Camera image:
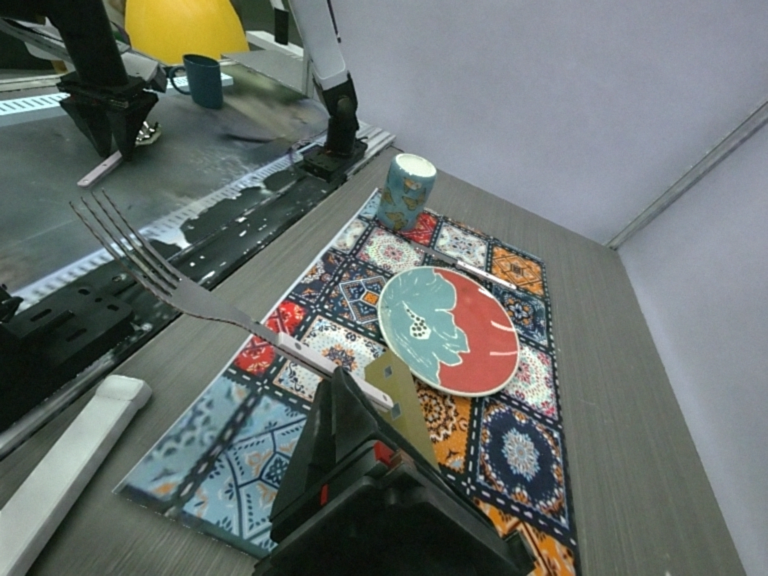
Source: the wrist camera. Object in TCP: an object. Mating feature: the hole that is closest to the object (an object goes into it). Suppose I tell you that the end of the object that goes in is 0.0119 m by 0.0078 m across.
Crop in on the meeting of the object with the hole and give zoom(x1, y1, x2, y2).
zoom(340, 350, 440, 450)
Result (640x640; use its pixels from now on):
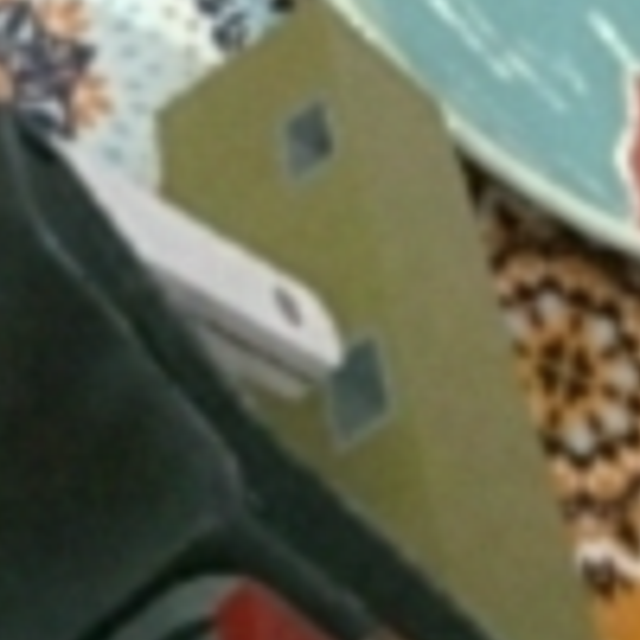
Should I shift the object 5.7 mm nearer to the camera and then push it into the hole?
Not yet. That move goes the wrong way. Tilt the object's rear end 5 degrees toward the top of the picture and 8 degrees further from the camera, pivoting on its leading end. Turn it 3 degrees clockwise, as seen from its rear end. Shift the object 5.7 mm further from the camera. Then slide it straight in.
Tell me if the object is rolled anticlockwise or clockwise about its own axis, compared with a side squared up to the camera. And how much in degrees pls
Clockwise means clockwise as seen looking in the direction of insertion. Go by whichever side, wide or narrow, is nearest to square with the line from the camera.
Clockwise, 34 degrees
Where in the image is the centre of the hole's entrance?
(357, 387)
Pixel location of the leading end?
(316, 354)
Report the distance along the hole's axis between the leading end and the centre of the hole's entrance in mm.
14.1 mm
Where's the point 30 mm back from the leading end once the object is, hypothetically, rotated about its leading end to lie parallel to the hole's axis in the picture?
(164, 237)
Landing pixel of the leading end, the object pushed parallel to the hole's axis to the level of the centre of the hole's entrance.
(382, 404)
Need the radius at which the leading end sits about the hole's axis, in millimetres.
5.7 mm
